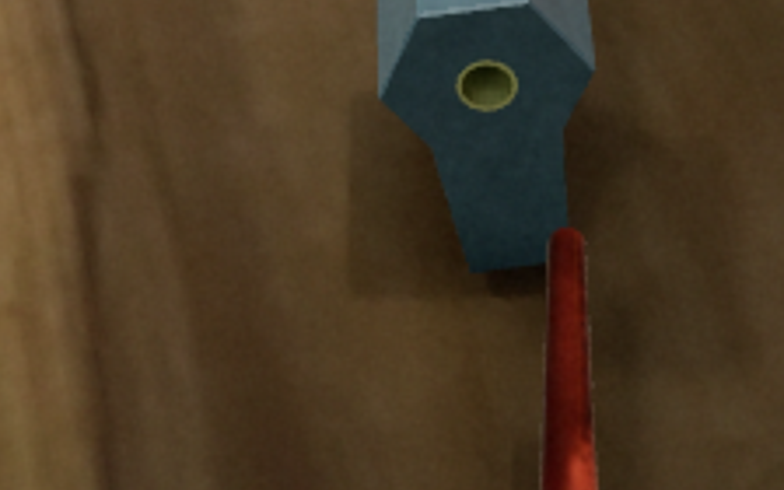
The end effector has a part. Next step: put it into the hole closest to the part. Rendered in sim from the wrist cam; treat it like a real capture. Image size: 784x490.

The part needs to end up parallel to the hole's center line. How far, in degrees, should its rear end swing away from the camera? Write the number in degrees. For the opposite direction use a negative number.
0
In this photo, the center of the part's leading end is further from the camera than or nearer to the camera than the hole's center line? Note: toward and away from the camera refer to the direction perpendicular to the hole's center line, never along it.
Further
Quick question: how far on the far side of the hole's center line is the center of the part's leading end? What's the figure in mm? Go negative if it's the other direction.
3
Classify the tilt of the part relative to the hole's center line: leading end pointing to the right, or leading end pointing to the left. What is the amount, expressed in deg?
Right, 4°
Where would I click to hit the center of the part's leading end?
[566, 236]
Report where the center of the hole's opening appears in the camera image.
[487, 86]
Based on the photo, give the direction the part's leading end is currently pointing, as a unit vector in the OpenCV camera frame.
[-0.01, -0.70, 0.71]
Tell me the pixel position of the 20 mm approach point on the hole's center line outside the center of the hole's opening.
[495, 219]
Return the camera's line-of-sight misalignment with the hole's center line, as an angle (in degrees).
38°
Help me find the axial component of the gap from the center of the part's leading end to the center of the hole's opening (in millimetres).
20 mm
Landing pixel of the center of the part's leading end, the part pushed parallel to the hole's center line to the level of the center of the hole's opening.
[553, 100]
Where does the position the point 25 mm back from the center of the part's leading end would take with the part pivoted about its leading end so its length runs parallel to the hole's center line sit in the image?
[585, 430]
